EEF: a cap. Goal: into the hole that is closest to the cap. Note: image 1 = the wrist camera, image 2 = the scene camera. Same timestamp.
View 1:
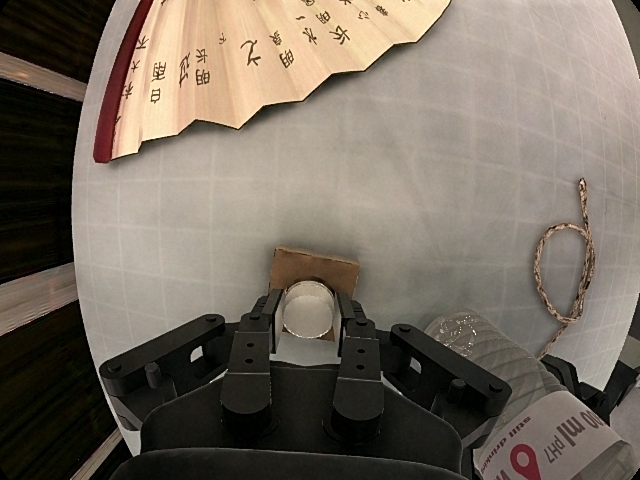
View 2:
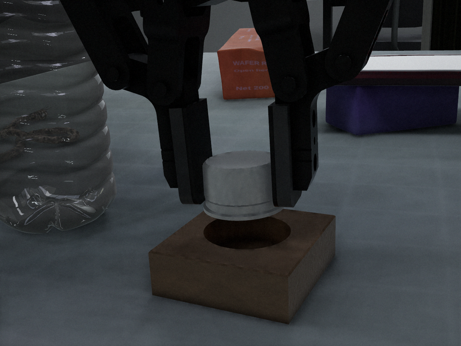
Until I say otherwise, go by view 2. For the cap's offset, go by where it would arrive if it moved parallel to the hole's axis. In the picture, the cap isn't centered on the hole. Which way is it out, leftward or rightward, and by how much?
Leftward, 1 mm
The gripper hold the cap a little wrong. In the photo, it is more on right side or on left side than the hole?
Left side
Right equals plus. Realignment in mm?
1 mm
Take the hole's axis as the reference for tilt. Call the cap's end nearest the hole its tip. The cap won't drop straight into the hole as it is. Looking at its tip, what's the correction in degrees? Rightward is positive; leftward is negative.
-2°
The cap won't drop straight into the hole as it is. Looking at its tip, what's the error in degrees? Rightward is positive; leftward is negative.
+2°
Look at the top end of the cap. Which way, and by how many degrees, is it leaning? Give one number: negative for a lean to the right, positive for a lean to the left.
+2°
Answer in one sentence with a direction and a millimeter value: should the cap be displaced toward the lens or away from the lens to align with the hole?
It should be displaced 1 mm away from the lens.
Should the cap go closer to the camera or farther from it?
Farther
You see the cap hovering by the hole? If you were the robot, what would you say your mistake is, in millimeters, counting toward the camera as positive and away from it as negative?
+1 mm
